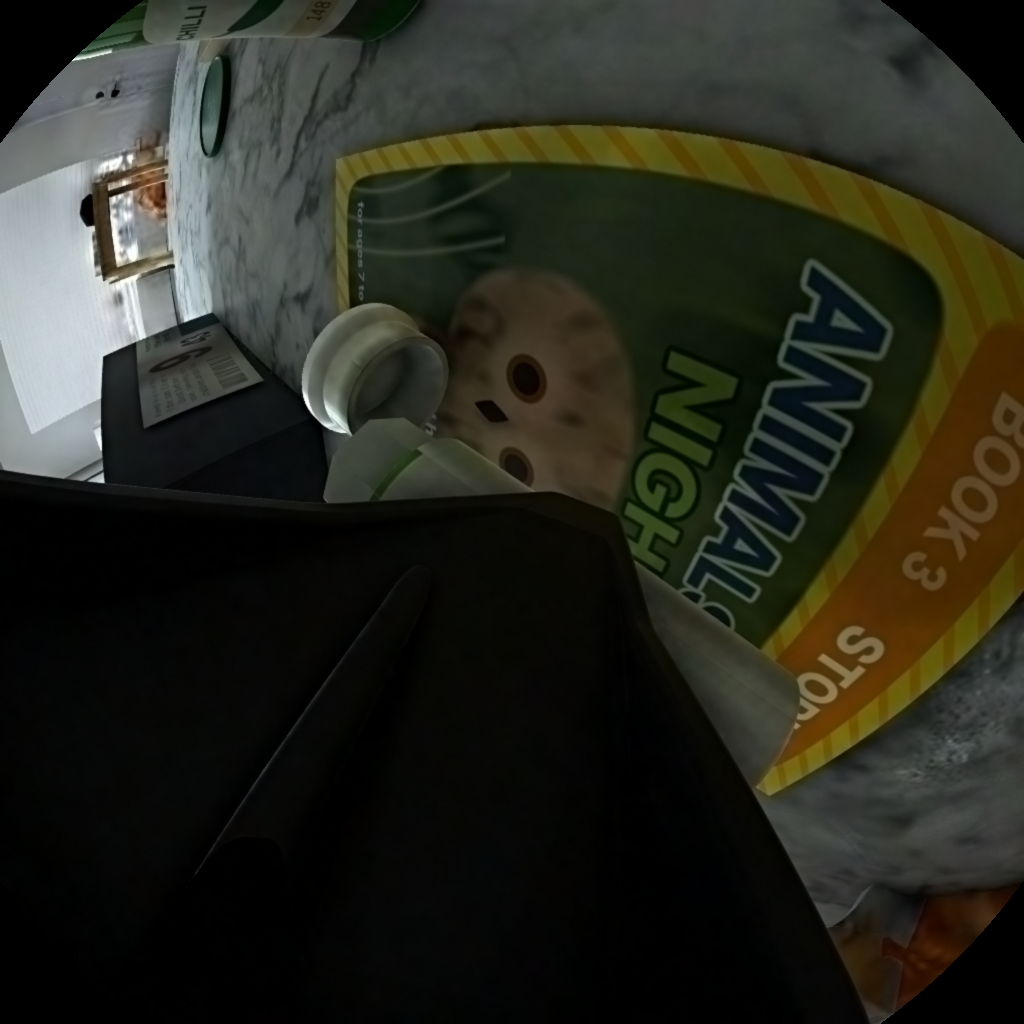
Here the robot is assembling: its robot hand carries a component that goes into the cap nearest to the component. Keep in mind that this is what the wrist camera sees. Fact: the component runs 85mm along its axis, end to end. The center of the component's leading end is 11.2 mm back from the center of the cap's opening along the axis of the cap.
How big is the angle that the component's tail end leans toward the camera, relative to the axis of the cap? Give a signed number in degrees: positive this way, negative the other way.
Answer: -2
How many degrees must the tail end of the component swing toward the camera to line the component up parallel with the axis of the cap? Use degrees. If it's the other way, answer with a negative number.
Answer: 2
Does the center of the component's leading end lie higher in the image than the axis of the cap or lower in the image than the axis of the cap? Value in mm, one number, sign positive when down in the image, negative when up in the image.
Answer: 16
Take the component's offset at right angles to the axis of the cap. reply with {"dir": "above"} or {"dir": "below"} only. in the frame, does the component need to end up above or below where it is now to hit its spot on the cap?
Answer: {"dir": "above"}
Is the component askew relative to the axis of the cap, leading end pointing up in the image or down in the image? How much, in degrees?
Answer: down, 2 degrees
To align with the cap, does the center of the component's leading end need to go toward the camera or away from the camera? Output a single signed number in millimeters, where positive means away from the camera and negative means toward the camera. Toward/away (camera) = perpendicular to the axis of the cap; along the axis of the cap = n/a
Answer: 6
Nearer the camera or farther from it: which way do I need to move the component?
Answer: Farther from it.
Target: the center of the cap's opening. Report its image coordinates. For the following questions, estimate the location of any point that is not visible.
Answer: [401, 395]
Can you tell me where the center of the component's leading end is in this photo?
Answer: [371, 468]
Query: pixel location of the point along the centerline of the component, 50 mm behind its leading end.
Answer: [575, 629]
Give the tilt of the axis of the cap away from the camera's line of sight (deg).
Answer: 48 degrees
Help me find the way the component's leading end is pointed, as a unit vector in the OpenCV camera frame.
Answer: [-0.77, -0.55, 0.33]
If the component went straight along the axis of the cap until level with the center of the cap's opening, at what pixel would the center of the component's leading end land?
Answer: [342, 441]
